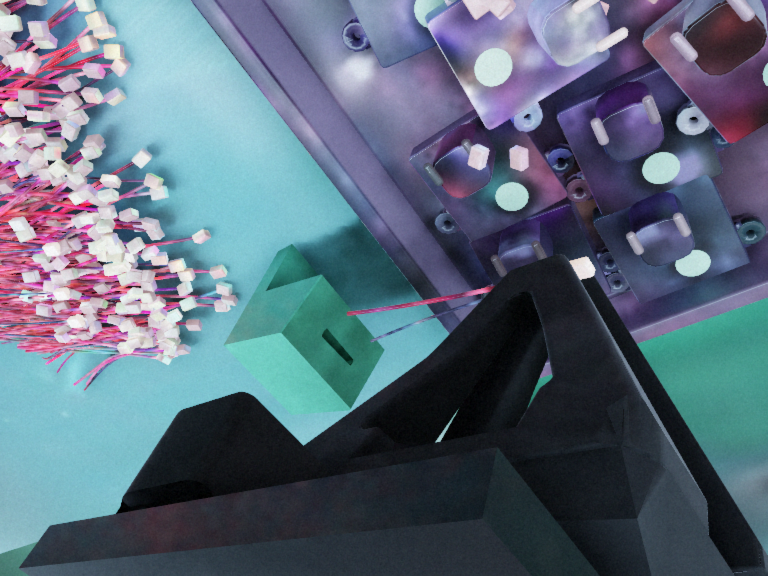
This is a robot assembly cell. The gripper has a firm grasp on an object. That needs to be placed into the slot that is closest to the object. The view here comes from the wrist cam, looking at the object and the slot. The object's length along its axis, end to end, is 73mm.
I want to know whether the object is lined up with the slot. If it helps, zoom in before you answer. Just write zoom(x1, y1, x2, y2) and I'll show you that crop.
zoom(220, 170, 510, 460)
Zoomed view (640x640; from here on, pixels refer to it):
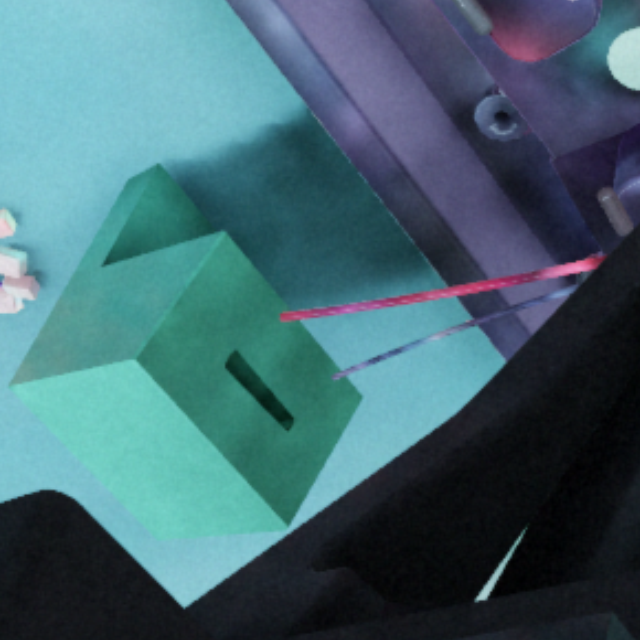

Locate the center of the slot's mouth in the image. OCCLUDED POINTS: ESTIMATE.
(260, 392)

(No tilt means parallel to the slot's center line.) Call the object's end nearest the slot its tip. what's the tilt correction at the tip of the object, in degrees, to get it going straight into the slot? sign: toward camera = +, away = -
-2.9°

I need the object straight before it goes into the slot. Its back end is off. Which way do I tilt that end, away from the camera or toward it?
Toward the camera.

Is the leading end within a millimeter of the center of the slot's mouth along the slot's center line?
No

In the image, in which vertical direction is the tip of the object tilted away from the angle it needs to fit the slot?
Down

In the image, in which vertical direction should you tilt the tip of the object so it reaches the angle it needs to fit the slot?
Up

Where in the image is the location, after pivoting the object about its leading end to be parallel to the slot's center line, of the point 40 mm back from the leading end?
(547, 299)

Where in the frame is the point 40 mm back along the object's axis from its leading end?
(554, 285)

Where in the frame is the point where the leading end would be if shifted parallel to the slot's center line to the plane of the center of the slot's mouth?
(230, 362)

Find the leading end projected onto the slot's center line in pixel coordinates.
(337, 378)

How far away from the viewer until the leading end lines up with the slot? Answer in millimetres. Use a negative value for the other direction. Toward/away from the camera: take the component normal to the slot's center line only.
4.5

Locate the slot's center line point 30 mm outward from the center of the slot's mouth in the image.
(415, 365)

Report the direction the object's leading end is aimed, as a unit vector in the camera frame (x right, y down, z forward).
[-0.73, 0.22, 0.65]

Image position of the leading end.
(307, 347)

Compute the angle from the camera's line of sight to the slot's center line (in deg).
41.8 degrees

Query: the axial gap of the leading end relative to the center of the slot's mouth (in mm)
15.7 mm
